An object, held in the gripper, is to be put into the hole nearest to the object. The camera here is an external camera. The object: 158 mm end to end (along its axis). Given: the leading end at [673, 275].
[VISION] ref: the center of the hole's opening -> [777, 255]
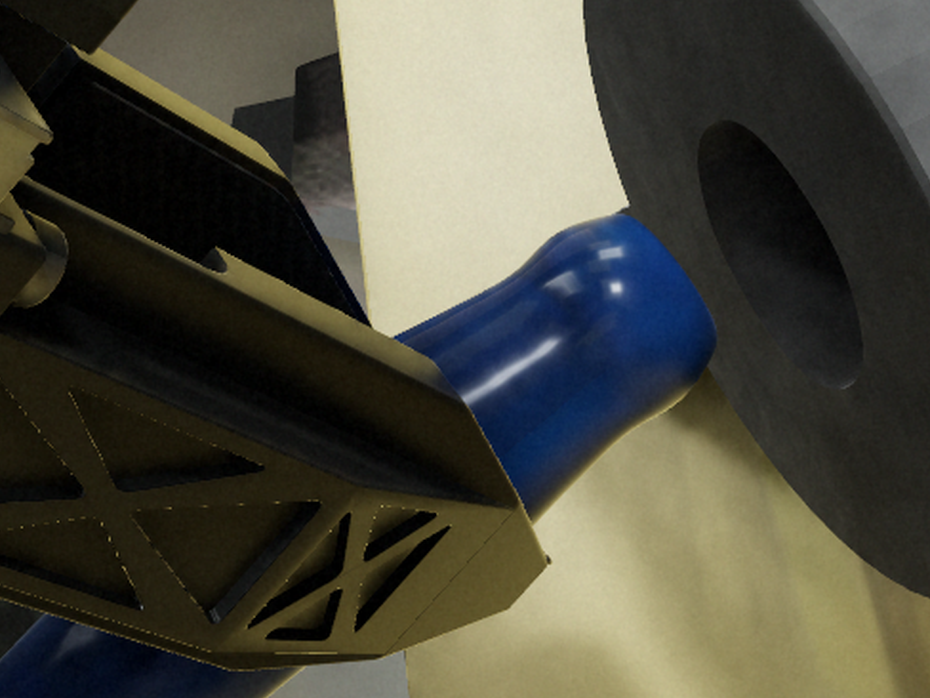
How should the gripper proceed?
Tilt the object's back end 9° toward the top of the picture and 8° to the near side, pivoting on its leading end. Move the object 2.6 mm toward the bottom of the picture and 2.9 mm to the far side. Then slide it straight in.
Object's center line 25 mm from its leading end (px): [449, 440]
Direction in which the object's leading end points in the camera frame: [0.80, -0.58, 0.13]
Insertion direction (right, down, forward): [0.86, -0.43, 0.26]

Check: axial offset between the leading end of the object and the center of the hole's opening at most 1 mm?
No
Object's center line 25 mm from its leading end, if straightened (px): [429, 398]
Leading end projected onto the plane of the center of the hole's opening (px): [774, 225]
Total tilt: 12°
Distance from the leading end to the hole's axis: 3.9 mm
